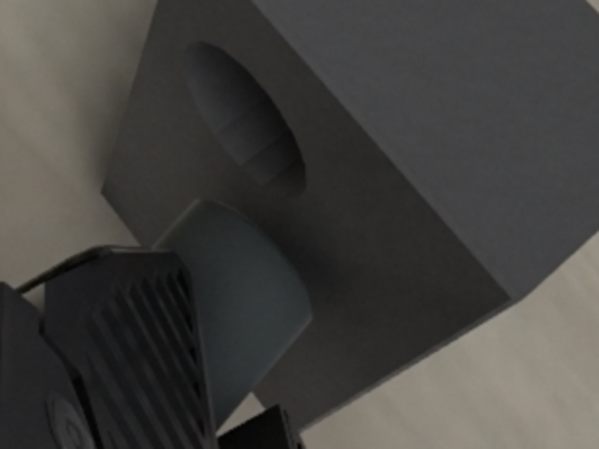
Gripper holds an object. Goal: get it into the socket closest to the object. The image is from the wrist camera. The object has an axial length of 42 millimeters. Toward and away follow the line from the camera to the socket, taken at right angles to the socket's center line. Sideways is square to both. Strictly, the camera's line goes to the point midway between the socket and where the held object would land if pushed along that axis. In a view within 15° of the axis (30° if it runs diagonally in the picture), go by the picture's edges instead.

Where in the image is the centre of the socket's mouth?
(242, 120)

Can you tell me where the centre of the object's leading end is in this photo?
(255, 256)

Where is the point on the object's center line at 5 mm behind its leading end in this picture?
(225, 287)

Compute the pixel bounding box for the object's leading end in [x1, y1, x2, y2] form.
[196, 193, 318, 318]

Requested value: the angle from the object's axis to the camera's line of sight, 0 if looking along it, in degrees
72°

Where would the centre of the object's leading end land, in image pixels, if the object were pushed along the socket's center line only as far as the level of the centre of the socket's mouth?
(279, 237)

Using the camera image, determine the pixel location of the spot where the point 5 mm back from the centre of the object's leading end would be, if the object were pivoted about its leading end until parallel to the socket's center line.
(222, 282)

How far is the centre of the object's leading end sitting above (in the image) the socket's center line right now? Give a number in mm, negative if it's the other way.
-12.4

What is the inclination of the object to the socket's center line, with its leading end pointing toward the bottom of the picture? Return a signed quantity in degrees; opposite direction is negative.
-7

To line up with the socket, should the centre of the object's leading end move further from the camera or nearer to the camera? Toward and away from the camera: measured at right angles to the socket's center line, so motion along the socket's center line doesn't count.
nearer

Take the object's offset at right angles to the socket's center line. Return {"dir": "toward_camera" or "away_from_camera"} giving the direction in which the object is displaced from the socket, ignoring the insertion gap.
{"dir": "away_from_camera"}
